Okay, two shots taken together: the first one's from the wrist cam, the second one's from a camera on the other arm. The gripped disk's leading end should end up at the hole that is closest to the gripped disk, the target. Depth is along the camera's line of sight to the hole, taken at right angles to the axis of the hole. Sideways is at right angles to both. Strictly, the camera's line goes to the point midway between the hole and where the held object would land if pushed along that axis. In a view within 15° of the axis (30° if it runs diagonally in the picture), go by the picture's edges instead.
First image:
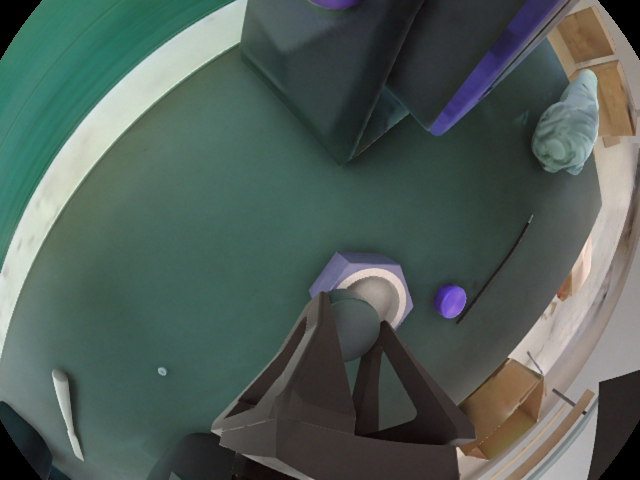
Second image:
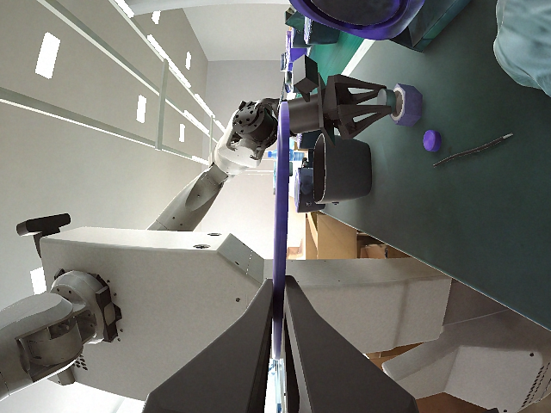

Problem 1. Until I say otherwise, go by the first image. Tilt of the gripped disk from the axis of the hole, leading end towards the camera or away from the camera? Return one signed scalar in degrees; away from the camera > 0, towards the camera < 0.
0
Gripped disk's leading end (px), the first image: (338, 320)
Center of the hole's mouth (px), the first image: (369, 308)
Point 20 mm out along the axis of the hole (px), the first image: (383, 324)
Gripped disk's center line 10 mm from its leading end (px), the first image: (343, 328)
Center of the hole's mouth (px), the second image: (396, 103)
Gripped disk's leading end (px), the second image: (390, 102)
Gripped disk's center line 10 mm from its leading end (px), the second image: (384, 101)
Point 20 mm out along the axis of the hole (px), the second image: (384, 102)
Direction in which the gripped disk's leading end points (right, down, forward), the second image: [1.00, 0.02, 0.04]
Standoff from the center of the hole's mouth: 1.1 mm
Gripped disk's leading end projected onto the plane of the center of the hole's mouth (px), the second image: (391, 102)
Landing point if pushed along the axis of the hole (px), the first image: (337, 319)
